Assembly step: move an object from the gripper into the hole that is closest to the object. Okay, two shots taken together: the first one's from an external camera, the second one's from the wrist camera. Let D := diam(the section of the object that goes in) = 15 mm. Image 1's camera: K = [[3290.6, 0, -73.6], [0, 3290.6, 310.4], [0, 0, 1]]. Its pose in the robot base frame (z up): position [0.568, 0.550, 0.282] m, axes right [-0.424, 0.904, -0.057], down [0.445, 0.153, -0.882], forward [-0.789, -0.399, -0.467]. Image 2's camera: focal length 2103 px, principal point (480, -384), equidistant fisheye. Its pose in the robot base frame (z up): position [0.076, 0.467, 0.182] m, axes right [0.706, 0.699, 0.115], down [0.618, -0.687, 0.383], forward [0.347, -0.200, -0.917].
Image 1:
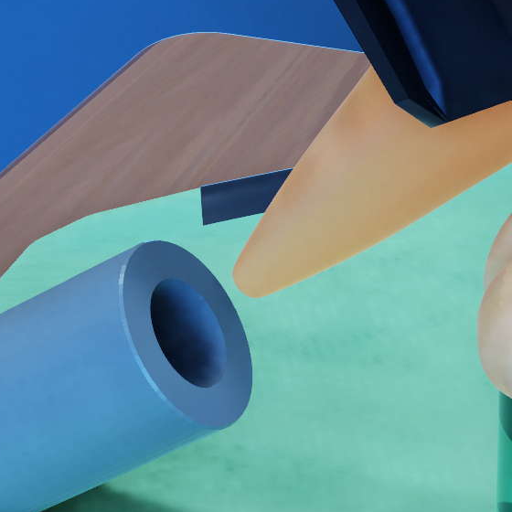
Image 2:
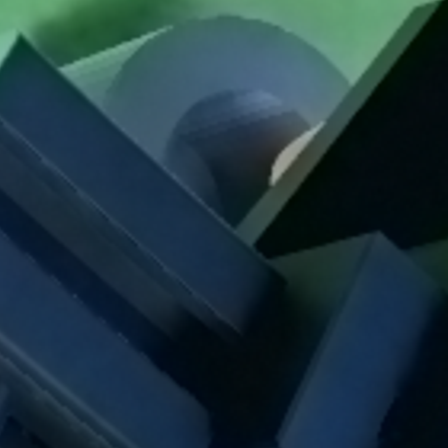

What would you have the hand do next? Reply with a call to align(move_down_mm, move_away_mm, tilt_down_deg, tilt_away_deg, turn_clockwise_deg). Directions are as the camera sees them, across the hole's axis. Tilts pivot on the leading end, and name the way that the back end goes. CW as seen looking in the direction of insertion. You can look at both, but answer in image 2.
align(-0.1, 3.4, -8, 10, 0)
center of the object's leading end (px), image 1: (242, 285)
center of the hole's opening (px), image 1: (188, 332)
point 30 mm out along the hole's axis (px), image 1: (343, 259)
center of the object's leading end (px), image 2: (298, 180)
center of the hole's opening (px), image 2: (251, 191)
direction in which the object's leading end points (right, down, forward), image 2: [-0.54, 0.21, 0.82]
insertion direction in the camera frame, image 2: [-0.64, 0.35, 0.68]
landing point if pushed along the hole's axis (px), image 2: (220, 200)
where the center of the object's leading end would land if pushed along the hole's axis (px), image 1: (185, 313)
